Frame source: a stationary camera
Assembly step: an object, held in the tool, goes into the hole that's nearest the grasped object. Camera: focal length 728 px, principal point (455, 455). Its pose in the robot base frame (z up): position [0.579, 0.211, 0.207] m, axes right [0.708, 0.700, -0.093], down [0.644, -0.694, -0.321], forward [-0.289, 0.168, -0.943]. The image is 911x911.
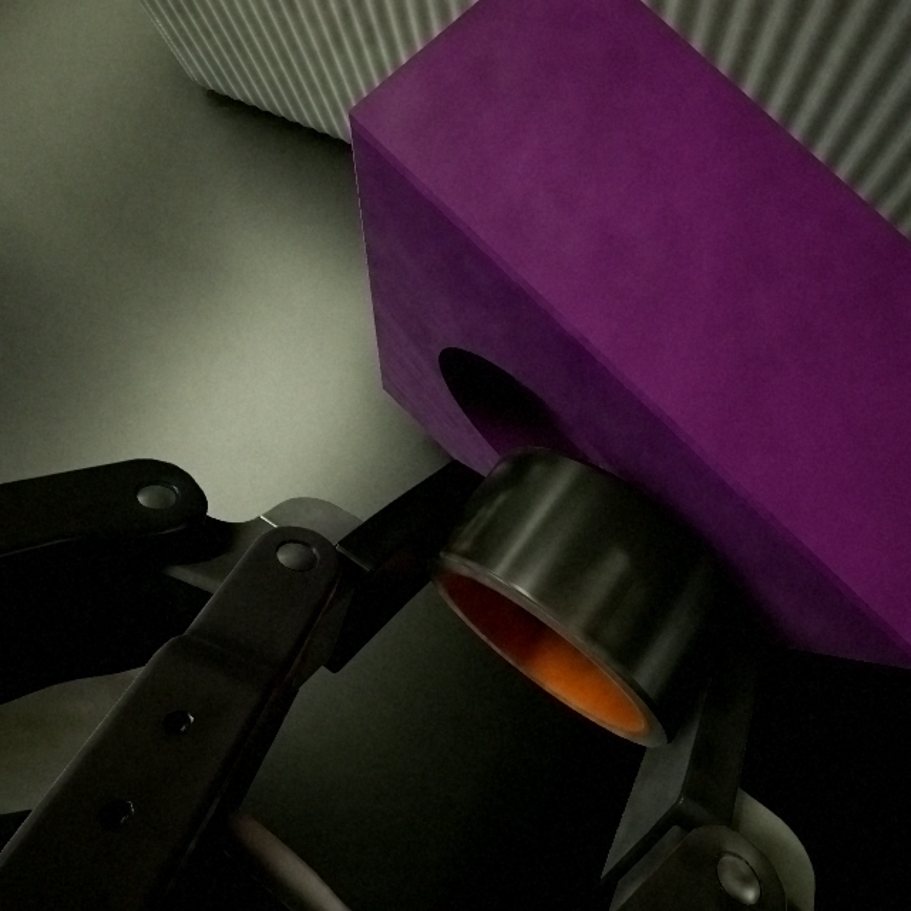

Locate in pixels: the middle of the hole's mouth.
(540, 455)
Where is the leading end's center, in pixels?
(611, 541)
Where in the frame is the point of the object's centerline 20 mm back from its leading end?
(543, 636)
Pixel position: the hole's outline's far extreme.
(525, 482)
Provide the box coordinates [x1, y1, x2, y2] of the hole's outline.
[438, 347, 654, 556]
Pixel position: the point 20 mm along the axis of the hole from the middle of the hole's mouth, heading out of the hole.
(464, 532)
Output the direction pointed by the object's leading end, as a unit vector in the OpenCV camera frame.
[0.61, -0.72, 0.33]
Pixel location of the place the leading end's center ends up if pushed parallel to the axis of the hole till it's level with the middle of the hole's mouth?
(628, 522)
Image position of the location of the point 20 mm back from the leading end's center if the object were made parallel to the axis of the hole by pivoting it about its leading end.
(530, 628)
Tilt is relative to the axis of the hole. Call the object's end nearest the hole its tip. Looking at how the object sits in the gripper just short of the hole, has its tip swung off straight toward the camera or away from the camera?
Its tip has swung 9° away from the camera.
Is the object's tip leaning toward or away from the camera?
It's leaning away from the camera.
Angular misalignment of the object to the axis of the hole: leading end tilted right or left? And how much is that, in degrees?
left, 6°
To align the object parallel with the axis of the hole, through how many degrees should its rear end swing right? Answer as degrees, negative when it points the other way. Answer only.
-6
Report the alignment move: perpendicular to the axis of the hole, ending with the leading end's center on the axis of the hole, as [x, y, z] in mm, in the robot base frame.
[-20.1, 0.0, -4.5]
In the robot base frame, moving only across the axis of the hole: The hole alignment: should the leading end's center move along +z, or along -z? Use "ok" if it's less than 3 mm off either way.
-z
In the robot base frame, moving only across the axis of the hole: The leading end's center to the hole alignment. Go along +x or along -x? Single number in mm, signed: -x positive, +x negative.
20.1
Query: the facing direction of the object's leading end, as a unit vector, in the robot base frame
[-0.12, 0.98, -0.14]
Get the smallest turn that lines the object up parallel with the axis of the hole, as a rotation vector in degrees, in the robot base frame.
[8, 0, -7]
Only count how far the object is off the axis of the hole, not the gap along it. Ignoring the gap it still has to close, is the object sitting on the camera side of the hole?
Yes
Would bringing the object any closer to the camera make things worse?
Yes
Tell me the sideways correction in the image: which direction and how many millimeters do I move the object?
Left, 19.3 mm
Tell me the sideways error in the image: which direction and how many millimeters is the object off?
Right, 19.3 mm
